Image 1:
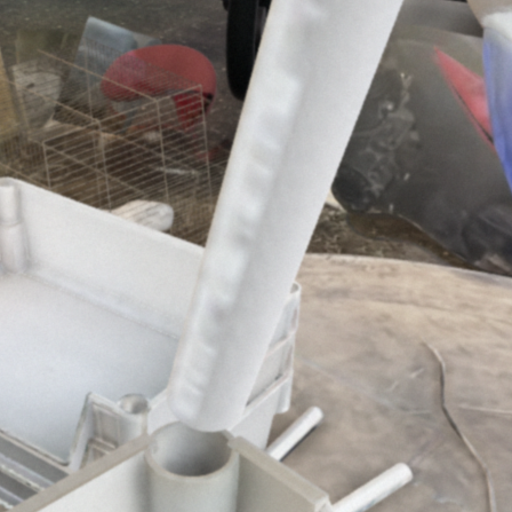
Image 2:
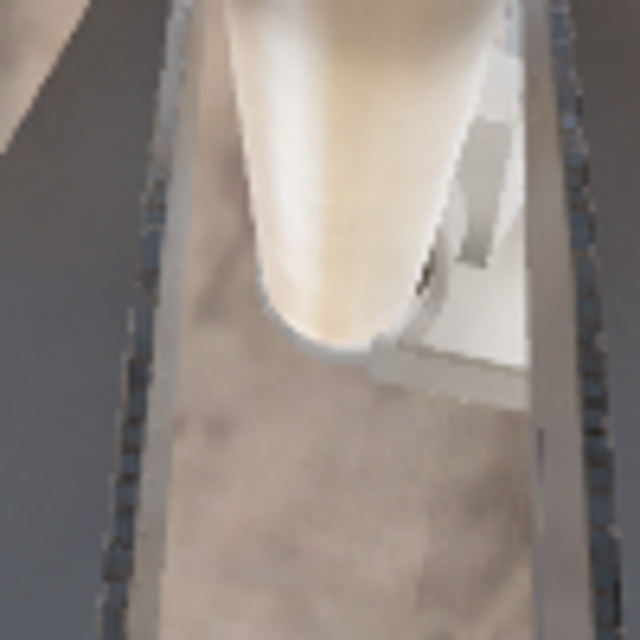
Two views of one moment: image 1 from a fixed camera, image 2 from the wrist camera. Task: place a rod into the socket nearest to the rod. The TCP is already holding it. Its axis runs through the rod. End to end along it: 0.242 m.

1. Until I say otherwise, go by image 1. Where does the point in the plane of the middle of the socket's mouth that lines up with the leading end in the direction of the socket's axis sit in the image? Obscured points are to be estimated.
[203, 455]
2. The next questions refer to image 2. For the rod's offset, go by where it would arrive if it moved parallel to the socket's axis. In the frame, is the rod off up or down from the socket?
up
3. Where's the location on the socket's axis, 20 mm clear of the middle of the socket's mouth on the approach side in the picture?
[332, 310]
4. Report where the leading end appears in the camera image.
[341, 261]
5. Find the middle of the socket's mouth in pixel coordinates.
[353, 268]
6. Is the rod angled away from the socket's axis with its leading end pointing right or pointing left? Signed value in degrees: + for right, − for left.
-6
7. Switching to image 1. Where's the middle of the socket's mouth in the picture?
[191, 449]
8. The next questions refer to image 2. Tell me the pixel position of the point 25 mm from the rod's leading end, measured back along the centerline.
[345, 219]
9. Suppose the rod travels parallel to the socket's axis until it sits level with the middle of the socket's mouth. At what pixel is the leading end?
[355, 236]
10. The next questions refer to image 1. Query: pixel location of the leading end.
[204, 400]
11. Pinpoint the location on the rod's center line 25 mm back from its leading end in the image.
[235, 305]
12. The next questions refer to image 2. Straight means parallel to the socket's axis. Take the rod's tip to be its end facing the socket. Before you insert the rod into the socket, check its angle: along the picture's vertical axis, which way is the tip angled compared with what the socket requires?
Down
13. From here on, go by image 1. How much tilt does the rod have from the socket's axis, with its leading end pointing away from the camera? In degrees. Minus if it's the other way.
15
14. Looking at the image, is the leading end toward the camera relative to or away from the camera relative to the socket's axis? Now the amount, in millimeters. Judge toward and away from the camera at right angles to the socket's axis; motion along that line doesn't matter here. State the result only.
1.8 mm toward
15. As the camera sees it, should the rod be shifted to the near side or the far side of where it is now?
the far side
